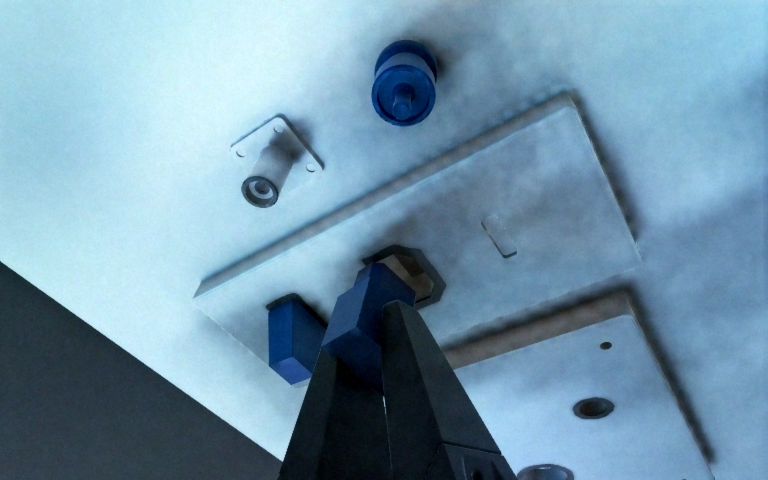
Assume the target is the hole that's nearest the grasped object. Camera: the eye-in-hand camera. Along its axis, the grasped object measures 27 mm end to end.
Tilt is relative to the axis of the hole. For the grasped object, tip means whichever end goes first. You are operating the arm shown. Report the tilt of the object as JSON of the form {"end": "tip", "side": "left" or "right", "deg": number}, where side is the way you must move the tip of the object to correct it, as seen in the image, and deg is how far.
{"end": "tip", "side": "left", "deg": 5}

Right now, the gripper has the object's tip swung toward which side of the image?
Right

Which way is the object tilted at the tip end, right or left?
Right

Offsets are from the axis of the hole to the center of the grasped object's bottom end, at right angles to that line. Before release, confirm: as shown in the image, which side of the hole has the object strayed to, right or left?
Left

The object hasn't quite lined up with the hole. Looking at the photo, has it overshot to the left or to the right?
It has overshot to the left.

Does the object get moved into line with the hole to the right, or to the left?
right
